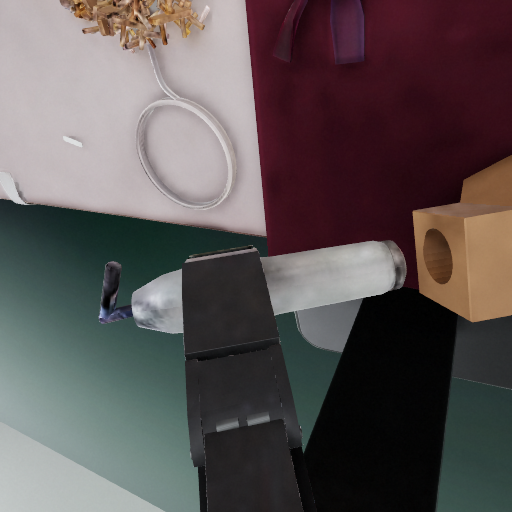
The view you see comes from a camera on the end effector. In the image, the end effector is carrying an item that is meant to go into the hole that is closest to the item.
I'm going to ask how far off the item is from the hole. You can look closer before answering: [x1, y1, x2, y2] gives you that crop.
[222, 110, 512, 400]
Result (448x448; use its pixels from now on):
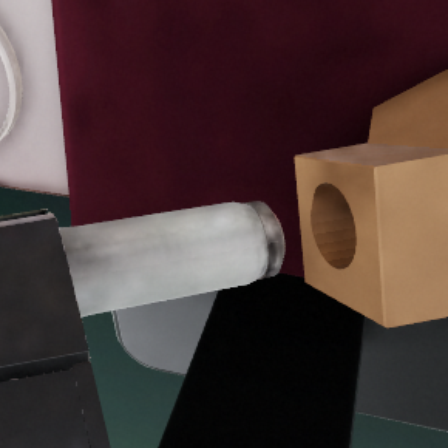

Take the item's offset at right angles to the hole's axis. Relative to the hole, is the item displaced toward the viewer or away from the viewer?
Away from the viewer

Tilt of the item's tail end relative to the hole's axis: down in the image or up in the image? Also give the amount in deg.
0°

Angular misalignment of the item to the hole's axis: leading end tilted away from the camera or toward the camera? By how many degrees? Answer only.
away, 1°
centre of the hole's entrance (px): (331, 226)
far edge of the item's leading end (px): (260, 239)
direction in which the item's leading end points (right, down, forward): [0.98, -0.17, 0.05]
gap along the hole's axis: 16.1 mm
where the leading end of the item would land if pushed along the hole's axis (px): (324, 228)
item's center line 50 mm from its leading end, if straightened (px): (111, 265)
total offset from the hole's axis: 4.8 mm
